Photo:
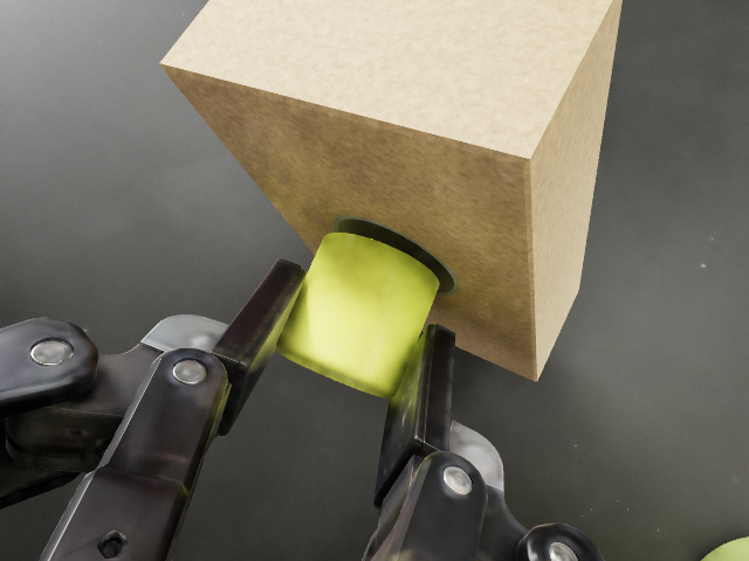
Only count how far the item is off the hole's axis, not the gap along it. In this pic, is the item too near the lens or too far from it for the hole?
Too far

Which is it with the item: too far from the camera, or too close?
Too far from the camera, 2.4 mm.

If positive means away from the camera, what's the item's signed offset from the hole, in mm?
+2.4 mm

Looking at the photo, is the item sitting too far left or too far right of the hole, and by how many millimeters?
Too far left, 2.3 mm

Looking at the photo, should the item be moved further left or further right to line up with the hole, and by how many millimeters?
Further right, 2.3 mm

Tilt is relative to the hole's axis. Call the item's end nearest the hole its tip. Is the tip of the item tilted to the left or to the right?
The tip is tilted to the left.

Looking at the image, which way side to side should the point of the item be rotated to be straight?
Right

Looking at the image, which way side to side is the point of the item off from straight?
Left
